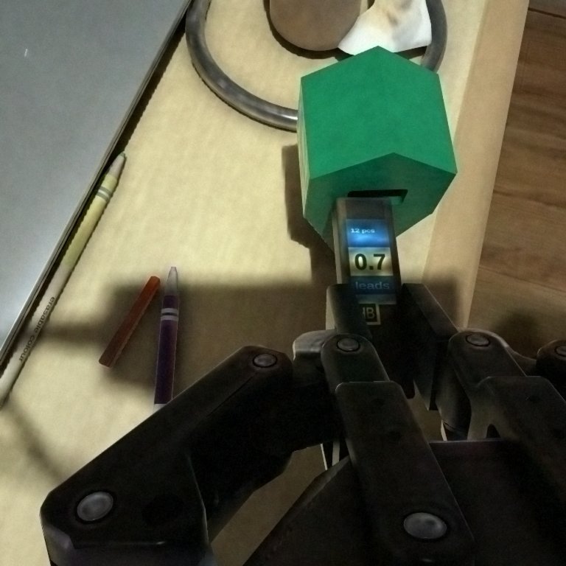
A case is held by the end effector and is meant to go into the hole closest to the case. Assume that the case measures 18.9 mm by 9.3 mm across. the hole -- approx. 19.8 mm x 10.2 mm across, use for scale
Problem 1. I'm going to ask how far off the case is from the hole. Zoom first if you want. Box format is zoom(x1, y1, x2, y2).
zoom(250, 160, 510, 420)
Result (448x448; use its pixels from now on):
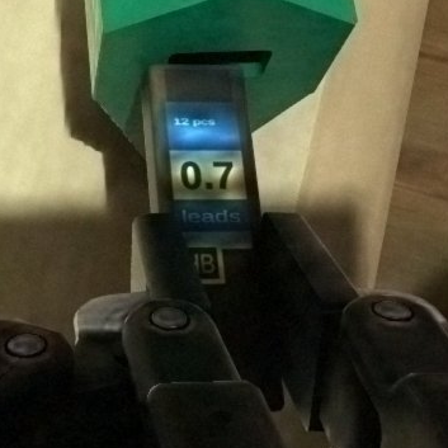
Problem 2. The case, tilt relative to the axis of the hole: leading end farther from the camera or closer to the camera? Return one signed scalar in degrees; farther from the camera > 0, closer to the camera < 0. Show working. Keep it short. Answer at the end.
If it were straight, the case would be seen about 62° from end-on
It's seen about 63° from end-on
Its tail end leans 63 - 62 = 1° farther from the camera, so its leading end points closer to the camera
=> -1
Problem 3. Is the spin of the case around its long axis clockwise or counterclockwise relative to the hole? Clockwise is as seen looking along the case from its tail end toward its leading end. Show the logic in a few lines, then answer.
Across its leading end, its midline runs from (143, 72) to (238, 73)
Matched to the hole, that would run from (142, 74) to (239, 72)
So it's rolled about 4° clockwise
=> Clockwise
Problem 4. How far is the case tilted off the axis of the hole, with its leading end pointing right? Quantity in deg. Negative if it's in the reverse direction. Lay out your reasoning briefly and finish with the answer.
Leading end at (190, 73)
30 mm back along its center line: (205, 219)
If it were straight, that would be at (208, 218)
The difference has a component of 2.8 px left
At about 5.53 px/mm, that's 2.8 / 5.53 = 0.5 mm
Its tail end leans asin(0.5 / 30) = 1° that way, so its leading end points right
=> +1
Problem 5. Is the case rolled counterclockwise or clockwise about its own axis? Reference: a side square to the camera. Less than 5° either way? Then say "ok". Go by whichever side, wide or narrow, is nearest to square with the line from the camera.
Clockwise
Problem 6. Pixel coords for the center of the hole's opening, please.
(217, 65)
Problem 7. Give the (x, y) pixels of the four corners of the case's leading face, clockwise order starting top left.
(147, 60), (245, 62), (231, 84), (138, 83)
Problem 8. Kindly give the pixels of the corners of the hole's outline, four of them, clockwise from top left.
(170, 53), (274, 50), (261, 76), (162, 79)
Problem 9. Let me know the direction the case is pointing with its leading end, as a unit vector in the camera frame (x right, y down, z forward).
[-0.04, -0.94, 0.34]
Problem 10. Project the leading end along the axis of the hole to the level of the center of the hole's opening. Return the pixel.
(190, 69)
